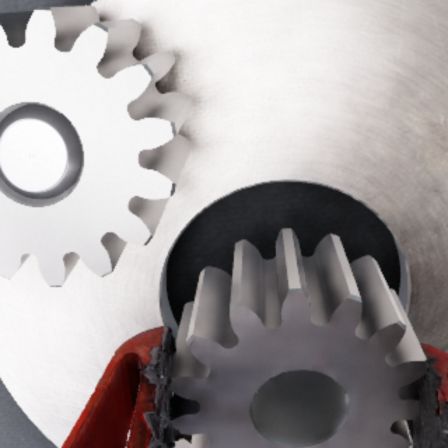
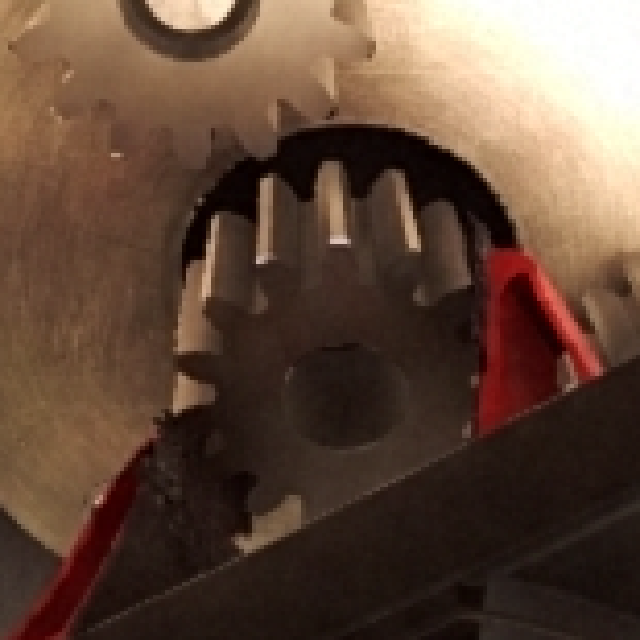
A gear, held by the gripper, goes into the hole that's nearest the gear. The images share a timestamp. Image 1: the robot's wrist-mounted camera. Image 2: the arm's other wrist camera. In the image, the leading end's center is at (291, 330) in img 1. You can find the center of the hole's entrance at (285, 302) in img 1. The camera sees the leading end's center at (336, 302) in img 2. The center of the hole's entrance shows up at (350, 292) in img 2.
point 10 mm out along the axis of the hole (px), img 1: (288, 327)
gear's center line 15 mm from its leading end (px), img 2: (341, 356)
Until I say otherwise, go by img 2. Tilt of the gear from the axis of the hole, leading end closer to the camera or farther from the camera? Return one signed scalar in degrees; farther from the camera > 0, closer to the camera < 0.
-0.7
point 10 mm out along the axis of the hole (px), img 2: (353, 324)
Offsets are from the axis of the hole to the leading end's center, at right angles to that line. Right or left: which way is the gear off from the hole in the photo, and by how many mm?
Left, 2.1 mm
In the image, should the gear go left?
No
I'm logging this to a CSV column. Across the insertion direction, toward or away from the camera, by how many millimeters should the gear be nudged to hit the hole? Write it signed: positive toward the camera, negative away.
-1.8
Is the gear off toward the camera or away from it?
toward
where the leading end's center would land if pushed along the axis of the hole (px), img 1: (289, 313)
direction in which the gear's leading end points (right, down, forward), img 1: [0.05, -0.34, 0.94]
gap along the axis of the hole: 6.6 mm
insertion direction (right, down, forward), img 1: [0.04, -0.35, 0.93]
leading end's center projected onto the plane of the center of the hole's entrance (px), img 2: (335, 281)
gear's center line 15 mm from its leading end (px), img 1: (296, 373)
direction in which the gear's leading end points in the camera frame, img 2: [0.04, -0.52, 0.85]
